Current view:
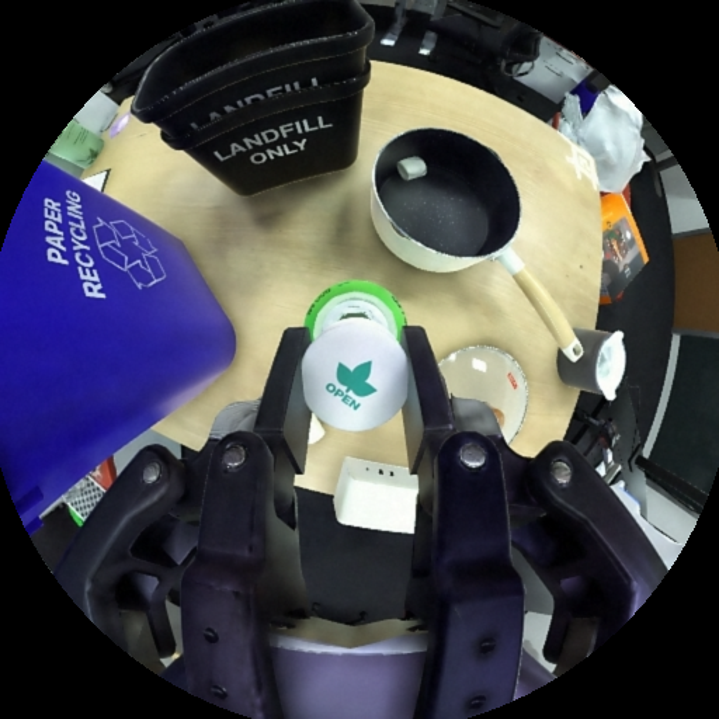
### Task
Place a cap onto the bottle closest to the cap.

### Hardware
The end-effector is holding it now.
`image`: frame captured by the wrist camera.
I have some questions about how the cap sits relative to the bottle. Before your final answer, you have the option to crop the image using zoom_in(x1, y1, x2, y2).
zoom_in(260, 310, 430, 480)
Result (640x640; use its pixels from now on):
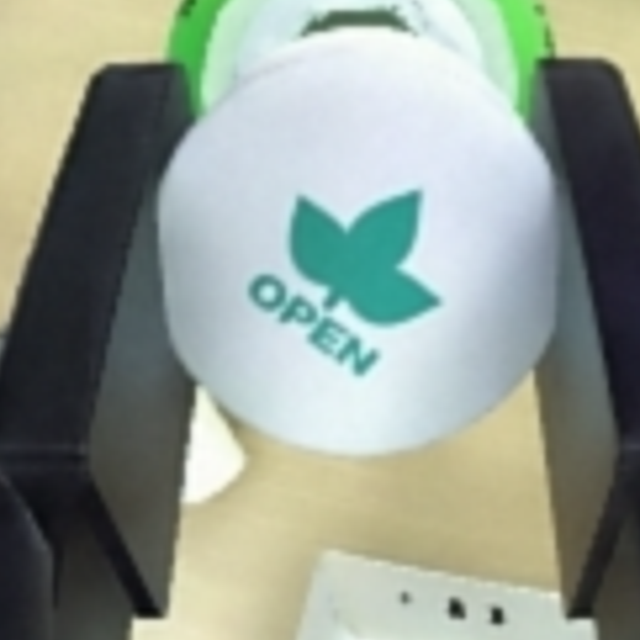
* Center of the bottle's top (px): (357, 98)
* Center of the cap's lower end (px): (363, 196)
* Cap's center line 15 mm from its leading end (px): (358, 243)
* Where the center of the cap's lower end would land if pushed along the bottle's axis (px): (364, 170)
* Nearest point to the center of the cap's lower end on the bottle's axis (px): (354, 109)
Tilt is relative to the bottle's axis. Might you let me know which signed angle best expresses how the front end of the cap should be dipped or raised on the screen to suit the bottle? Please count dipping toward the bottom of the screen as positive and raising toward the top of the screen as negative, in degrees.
+4°
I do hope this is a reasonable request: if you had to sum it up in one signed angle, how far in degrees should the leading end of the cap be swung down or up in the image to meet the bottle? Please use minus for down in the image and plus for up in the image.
-4°
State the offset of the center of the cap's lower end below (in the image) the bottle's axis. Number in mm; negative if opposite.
8
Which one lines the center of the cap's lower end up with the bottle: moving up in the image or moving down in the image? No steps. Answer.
Up
